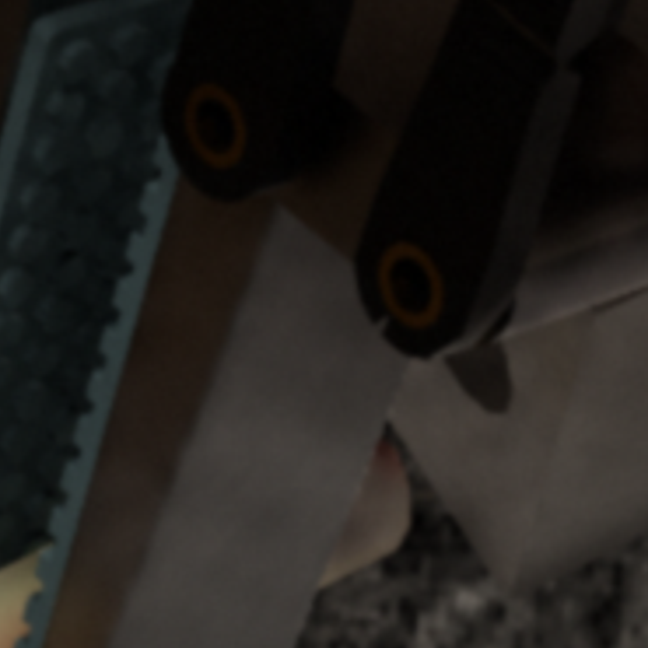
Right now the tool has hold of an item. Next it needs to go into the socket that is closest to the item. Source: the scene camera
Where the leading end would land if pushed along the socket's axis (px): [485, 416]
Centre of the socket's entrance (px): [464, 335]
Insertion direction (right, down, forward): [0.86, -0.42, 0.29]
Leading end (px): [367, 475]
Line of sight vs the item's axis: 55°
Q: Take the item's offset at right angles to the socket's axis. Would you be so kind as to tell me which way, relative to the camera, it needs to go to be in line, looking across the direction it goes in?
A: Toward the camera
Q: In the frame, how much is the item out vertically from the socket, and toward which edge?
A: 6.6 mm, toward the bottom edge
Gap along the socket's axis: 11.3 mm
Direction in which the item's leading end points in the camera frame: [0.76, -0.37, 0.54]
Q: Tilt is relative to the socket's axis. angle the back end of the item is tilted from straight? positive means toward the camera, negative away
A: +16°
